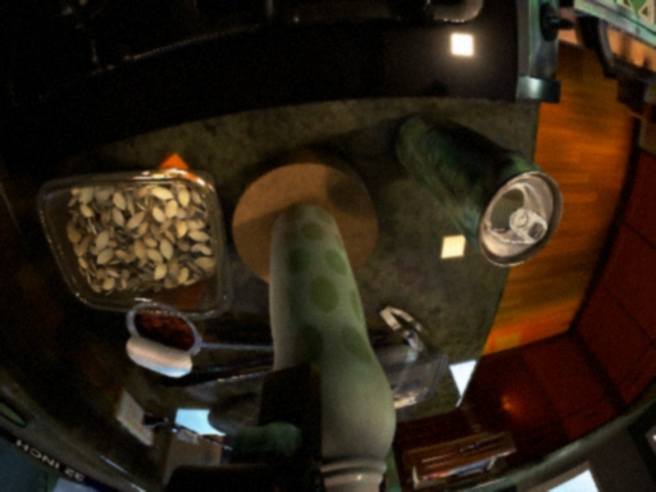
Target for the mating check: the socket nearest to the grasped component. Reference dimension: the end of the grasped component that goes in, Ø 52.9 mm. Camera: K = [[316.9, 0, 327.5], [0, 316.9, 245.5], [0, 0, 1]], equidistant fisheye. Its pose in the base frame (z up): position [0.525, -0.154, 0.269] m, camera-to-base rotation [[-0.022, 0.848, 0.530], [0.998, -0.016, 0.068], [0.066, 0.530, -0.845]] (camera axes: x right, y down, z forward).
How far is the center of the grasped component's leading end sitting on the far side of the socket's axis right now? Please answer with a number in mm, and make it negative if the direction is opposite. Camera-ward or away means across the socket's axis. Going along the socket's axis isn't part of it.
-3.2
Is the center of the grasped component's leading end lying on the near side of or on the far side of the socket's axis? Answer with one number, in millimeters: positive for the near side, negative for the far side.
3.2
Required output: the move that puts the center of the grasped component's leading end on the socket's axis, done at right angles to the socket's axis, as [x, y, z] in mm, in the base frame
[3.2, 0.2, 0.0]
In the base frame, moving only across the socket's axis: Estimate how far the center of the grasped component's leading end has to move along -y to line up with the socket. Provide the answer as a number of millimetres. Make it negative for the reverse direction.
-0.2
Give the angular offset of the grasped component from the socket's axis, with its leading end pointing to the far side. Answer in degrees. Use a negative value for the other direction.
1
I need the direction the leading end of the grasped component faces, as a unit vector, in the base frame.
[0.02, -0.06, -1.00]
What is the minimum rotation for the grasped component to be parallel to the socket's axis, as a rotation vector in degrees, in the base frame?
[3, 1, 0]
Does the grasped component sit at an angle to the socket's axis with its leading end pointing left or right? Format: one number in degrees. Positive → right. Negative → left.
-3
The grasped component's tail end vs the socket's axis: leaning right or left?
Right
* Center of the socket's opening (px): [305, 234]
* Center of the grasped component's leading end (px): [304, 234]
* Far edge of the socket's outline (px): [305, 262]
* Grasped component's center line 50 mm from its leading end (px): [309, 270]
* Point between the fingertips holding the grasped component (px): [327, 394]
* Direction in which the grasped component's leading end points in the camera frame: [-0.13, -0.51, 0.85]
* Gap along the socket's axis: 4.1 mm
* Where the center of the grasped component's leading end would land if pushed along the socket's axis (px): [304, 231]
